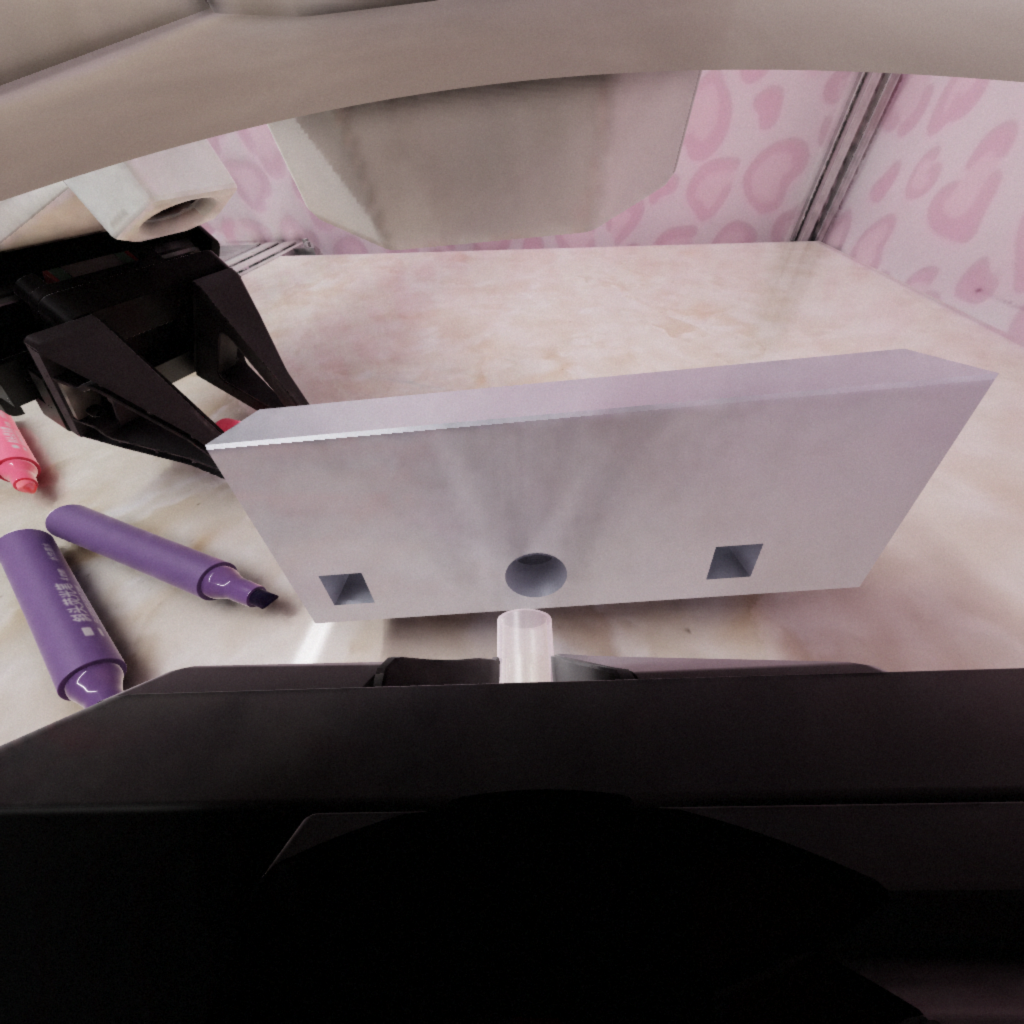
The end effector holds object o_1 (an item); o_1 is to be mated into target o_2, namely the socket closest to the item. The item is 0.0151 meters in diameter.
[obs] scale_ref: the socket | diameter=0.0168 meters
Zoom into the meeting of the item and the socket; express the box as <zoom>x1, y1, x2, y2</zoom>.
<zoom>400, 530, 600, 730</zoom>
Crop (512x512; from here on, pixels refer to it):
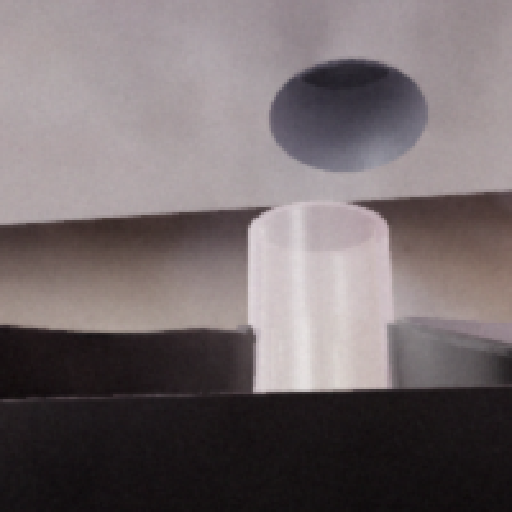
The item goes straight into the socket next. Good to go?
No. Swing the item's back end 16° toward the camera, pivoting on its leading end. Move the item 4.0 mm right and 11.6 mm toward the camera. Then slide it straight in.
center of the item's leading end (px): (318, 229)
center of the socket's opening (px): (348, 118)
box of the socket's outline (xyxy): [269, 59, 427, 172]
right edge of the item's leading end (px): (387, 227)
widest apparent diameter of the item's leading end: 139 px
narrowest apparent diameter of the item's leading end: 55 px
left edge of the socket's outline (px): (269, 123)
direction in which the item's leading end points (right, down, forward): [-0.01, -0.78, 0.62]
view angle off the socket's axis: 46°
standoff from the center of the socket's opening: 5.1 mm
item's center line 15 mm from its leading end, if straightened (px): (323, 357)
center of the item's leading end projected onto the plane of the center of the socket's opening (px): (316, 193)
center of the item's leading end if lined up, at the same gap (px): (351, 154)
